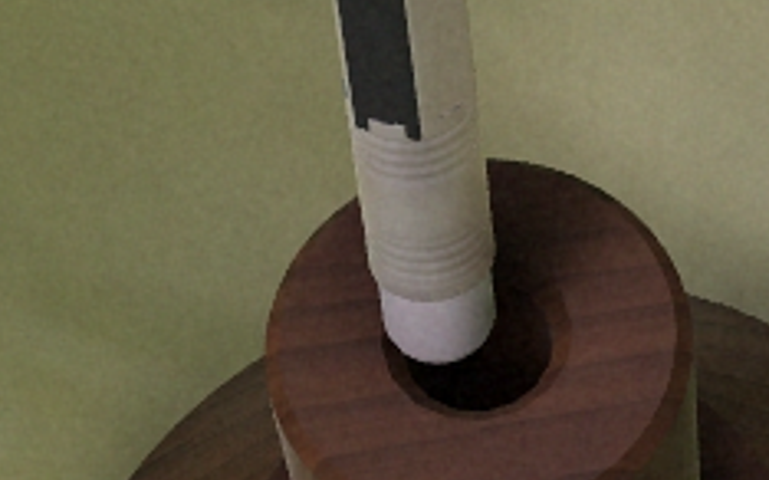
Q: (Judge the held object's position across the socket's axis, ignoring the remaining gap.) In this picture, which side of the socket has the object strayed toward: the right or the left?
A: It has strayed toward the left.
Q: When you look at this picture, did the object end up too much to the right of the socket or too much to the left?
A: left
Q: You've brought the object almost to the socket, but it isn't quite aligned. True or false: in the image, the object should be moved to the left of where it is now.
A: False
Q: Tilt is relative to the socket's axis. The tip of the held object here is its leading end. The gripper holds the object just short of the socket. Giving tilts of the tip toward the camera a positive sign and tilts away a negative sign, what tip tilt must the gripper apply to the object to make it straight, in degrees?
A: -13°
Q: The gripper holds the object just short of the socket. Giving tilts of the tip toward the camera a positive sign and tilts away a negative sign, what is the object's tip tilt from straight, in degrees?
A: +13°
